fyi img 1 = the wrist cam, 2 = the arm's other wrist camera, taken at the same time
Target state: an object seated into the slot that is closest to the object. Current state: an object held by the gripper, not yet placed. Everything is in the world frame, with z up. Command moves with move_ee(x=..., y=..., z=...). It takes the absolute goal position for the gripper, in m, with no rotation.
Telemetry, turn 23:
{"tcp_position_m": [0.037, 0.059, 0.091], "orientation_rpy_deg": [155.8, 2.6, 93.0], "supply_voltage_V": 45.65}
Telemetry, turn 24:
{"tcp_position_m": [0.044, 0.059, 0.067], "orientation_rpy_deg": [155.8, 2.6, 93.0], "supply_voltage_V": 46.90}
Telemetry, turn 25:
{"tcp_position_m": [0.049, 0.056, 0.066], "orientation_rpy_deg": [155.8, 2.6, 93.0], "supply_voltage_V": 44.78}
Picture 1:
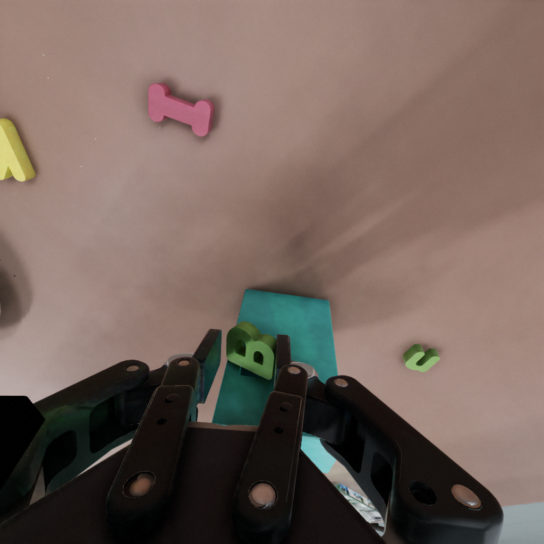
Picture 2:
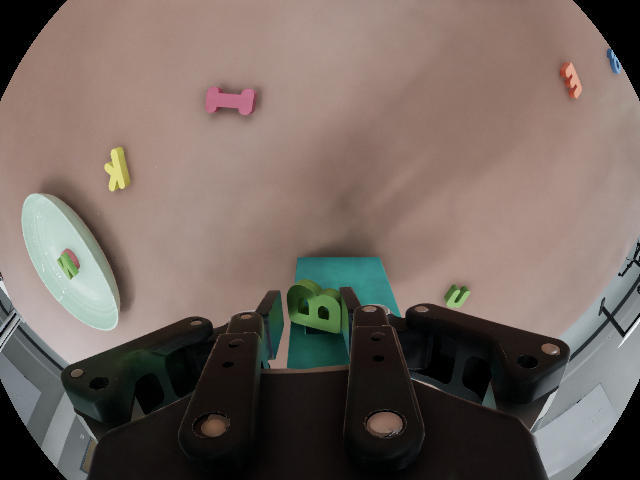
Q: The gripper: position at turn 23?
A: [0.037, 0.059, 0.091]
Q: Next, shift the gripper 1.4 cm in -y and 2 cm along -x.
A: move_ee(x=0.029, y=0.042, z=0.066)
